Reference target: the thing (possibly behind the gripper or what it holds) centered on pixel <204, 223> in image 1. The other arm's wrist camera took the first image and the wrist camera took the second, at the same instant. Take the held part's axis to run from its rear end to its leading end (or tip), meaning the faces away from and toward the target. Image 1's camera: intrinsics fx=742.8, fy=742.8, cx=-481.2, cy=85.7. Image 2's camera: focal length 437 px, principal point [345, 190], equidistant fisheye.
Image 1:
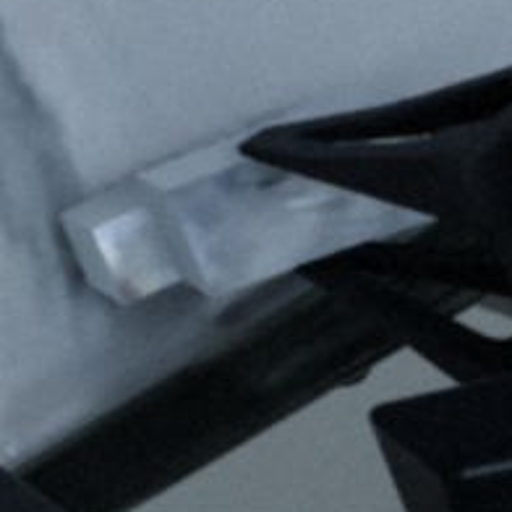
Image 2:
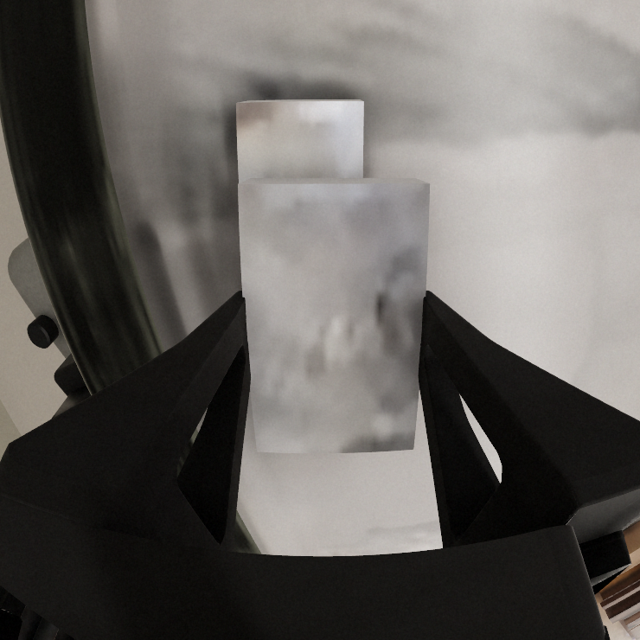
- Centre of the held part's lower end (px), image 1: [264, 185]
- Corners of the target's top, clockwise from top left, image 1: [90, 229], [286, 136], [318, 216], [125, 306]
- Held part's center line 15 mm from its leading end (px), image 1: [300, 199]
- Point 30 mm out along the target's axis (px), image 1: [281, 251]
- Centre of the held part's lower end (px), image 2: [333, 311]
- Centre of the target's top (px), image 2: [301, 238]
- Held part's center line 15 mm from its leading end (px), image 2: [334, 333]
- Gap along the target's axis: 7.7 mm
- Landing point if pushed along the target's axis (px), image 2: [333, 299]
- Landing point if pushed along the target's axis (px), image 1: [245, 179]
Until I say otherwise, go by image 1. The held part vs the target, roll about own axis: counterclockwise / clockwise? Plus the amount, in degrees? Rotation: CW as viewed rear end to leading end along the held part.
0 deg
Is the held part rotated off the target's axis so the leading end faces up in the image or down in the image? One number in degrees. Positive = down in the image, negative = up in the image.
-5
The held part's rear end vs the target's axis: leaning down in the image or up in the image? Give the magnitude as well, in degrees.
Down, 5 deg
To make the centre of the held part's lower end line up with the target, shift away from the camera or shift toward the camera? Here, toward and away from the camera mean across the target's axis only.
Toward
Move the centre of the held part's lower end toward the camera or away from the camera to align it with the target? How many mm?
Toward, 7.3 mm
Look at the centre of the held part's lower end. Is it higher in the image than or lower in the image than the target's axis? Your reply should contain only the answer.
Higher
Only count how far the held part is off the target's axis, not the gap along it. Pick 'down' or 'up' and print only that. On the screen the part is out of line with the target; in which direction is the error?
up
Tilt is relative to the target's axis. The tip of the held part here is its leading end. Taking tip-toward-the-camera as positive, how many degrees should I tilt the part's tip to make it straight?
5 degrees
